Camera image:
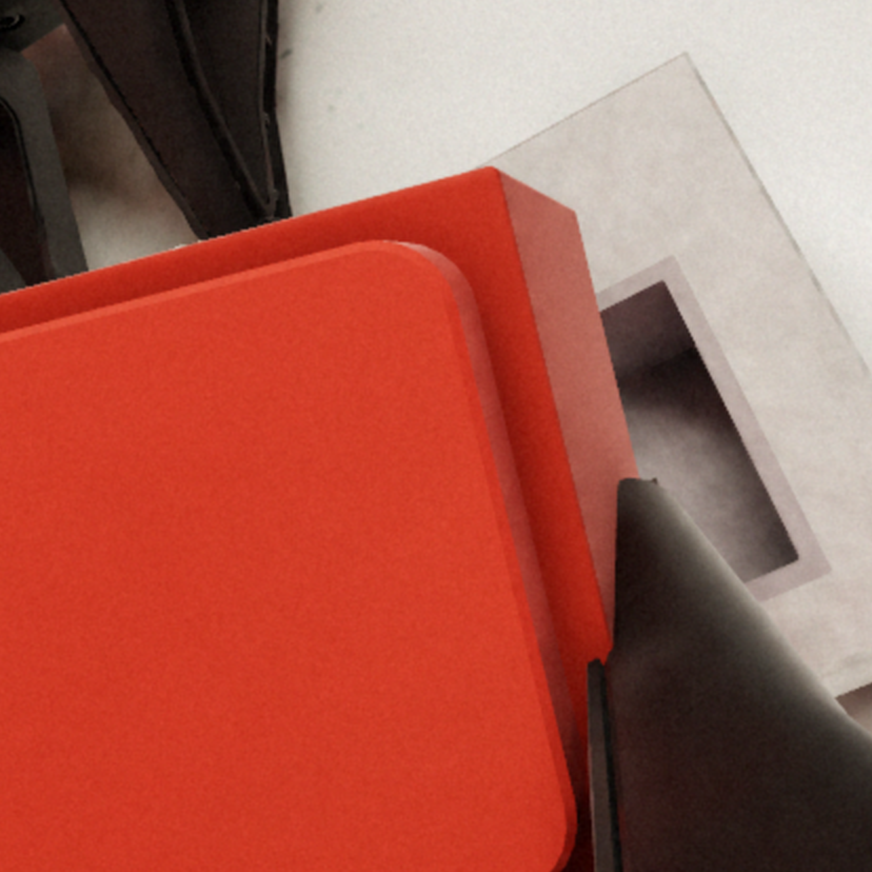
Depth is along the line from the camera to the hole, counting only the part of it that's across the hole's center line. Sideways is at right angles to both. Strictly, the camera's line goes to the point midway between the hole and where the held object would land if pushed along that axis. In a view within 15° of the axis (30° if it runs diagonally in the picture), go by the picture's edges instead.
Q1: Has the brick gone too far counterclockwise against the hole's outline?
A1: No
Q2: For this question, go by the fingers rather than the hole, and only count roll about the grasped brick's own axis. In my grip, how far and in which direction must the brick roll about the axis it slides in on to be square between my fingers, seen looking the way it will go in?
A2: 13° counterclockwise
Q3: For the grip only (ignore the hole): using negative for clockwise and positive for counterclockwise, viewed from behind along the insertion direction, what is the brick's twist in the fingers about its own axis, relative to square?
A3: -13°
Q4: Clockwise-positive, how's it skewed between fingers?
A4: +13°
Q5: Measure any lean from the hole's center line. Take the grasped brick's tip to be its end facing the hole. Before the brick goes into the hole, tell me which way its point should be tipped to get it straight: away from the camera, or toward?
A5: Toward
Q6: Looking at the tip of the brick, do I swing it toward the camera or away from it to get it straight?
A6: Toward
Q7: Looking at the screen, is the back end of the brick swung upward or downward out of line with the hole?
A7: downward
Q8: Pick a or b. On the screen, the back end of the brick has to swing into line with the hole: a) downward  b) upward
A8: b
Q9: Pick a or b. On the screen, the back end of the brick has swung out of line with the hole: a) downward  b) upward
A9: a
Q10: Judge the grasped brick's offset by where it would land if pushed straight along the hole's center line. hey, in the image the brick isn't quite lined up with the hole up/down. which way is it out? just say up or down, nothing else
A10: down
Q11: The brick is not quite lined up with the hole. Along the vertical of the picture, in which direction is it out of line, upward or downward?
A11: Downward
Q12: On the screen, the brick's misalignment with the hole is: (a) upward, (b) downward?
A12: (b) downward
